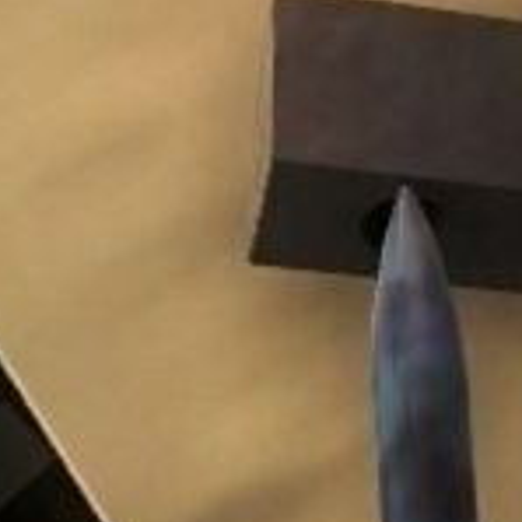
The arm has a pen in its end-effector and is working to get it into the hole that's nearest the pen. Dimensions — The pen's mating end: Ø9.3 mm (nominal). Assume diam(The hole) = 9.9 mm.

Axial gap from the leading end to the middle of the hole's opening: 0.08 cm
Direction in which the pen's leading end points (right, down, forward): [-0.07, -0.89, 0.46]
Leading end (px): [405, 189]

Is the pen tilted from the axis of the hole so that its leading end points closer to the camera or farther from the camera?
Closer

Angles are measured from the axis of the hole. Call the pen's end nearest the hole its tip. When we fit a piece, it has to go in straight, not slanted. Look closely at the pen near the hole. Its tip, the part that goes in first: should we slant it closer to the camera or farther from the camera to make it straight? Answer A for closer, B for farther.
B
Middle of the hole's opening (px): [405, 227]
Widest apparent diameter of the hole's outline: 90 px
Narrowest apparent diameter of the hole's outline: 58 px
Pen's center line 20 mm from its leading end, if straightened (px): [415, 337]

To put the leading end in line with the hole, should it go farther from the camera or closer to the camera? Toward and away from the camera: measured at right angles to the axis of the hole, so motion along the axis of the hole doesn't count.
Farther

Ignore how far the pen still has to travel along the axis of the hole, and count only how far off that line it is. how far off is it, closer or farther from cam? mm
closer, 7.0 mm
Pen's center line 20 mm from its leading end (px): [418, 362]
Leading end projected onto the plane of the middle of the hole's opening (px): [405, 184]
